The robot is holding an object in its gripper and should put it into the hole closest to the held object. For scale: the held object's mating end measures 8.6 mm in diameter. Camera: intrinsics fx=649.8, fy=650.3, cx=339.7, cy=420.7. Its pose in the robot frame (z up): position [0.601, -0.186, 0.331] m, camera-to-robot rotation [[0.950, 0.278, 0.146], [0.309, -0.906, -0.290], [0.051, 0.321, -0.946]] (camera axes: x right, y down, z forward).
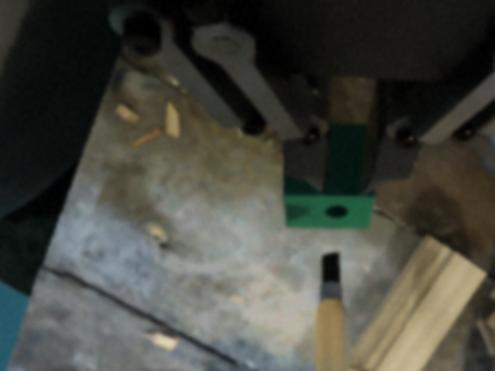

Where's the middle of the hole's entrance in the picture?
(336, 211)

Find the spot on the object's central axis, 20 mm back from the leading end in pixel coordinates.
(331, 301)

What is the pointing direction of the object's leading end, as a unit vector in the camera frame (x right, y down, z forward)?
[-0.02, -0.98, 0.19]

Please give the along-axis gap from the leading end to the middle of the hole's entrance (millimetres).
18.4

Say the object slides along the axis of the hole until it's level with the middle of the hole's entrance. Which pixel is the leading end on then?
(330, 208)

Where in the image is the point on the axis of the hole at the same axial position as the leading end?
(337, 255)

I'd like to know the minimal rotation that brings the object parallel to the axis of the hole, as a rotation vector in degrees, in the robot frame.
[0, 0, 0]

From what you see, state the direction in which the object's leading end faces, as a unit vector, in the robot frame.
[-0.26, 0.83, -0.50]

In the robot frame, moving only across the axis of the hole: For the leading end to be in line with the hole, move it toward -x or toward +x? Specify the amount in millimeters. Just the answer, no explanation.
2.9 mm +x

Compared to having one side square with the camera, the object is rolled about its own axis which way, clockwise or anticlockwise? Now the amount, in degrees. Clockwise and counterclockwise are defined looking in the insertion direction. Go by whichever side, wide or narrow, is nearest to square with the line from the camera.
Can't tell exactly from this view: somewhere between 3° clockwise and 43° anticlockwise. A closer look or another angle would help.

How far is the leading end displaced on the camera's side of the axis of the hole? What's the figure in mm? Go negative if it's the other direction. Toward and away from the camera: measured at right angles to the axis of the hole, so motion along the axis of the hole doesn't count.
+2.4
